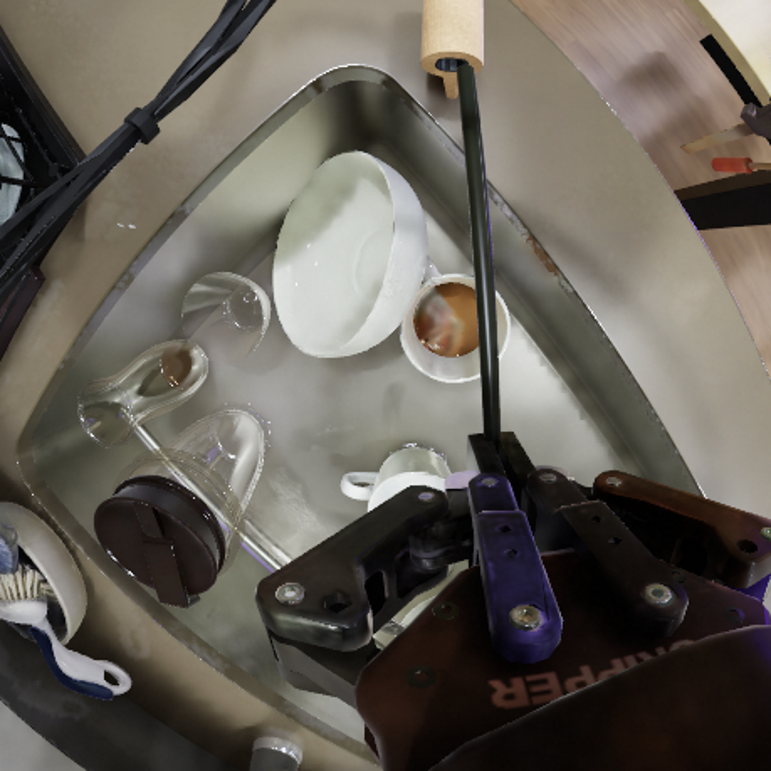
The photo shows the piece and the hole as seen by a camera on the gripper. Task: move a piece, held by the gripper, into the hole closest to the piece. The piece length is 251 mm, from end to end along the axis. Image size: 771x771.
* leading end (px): (464, 68)
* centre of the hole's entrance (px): (451, 65)
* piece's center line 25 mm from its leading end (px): (469, 112)
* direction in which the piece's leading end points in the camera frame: [-0.04, -1.00, 0.00]
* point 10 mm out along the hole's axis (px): (451, 83)
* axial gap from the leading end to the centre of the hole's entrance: 7.0 mm
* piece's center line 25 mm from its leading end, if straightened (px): (464, 118)
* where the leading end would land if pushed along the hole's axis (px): (465, 56)

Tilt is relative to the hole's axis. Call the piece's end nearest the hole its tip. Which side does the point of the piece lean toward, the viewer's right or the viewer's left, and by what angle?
The viewer's left, 5.1°

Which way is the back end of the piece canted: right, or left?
It's canted right.

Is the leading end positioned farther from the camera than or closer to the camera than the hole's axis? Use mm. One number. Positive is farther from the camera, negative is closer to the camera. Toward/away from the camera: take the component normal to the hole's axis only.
-9.8

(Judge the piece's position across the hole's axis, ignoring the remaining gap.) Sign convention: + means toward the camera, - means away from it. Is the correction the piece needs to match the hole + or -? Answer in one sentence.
The correction is -.

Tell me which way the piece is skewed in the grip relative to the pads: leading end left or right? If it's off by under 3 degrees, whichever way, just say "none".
none

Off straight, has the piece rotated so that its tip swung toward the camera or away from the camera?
Away from the camera

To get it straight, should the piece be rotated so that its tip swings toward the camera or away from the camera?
Toward the camera
